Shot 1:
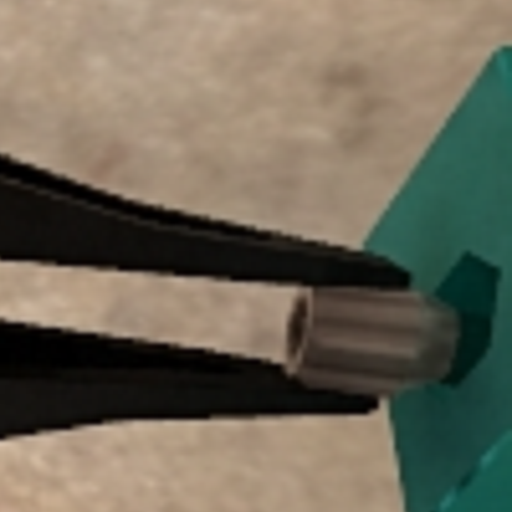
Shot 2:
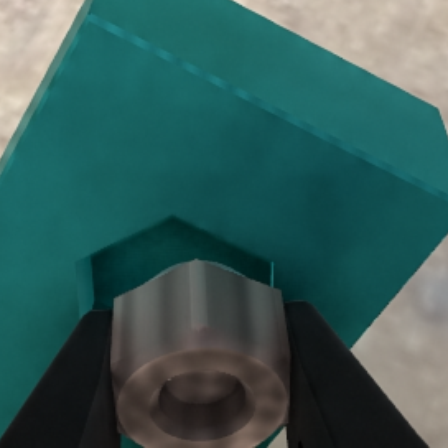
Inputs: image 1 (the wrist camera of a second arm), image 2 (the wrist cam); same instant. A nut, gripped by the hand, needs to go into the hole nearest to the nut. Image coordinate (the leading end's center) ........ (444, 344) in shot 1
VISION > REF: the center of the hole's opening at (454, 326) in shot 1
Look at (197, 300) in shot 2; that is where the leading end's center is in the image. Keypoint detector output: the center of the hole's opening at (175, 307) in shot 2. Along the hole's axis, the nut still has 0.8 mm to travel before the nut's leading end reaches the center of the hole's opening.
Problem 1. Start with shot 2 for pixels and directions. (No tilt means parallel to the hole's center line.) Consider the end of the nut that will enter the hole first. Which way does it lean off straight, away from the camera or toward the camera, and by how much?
Toward the camera, 4°
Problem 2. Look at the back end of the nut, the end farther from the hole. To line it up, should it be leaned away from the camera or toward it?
Toward it
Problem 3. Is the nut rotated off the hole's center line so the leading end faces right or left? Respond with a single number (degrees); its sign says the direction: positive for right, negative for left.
-6
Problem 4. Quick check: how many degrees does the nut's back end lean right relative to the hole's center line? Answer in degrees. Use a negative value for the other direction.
6
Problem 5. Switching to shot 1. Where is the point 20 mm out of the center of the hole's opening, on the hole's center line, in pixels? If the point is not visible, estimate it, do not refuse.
(272, 298)
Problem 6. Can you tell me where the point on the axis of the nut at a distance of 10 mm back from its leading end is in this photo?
(348, 332)
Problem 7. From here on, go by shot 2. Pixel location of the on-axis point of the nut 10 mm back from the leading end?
(200, 365)
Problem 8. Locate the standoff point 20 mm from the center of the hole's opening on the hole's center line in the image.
(159, 440)
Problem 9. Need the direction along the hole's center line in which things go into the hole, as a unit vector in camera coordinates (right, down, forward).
[0.05, -0.45, 0.89]
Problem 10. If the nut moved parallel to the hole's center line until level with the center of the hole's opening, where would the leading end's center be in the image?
(198, 295)
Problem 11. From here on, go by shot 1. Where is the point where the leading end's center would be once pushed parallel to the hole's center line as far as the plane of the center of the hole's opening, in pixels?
(452, 345)
